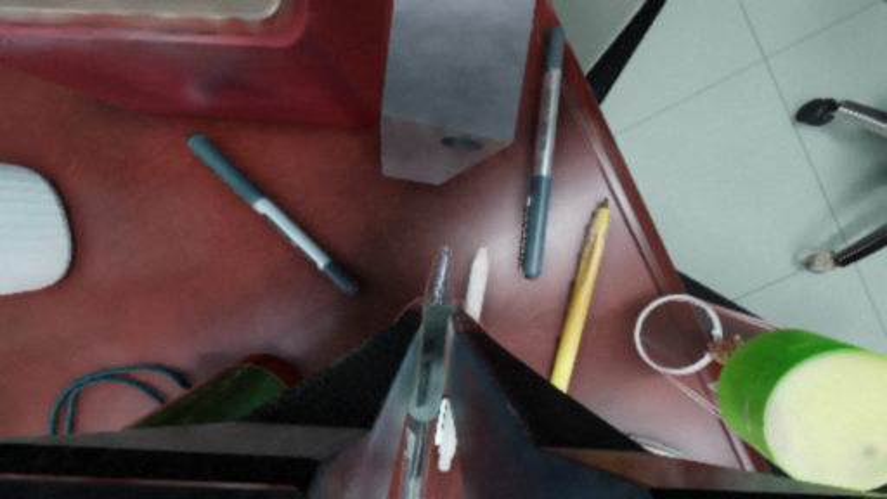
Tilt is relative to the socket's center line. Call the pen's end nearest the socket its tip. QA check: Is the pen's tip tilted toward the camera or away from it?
The tip is tilted 6° toward the camera.
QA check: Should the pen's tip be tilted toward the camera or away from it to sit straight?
The tip should be tilted 6° away from the camera.
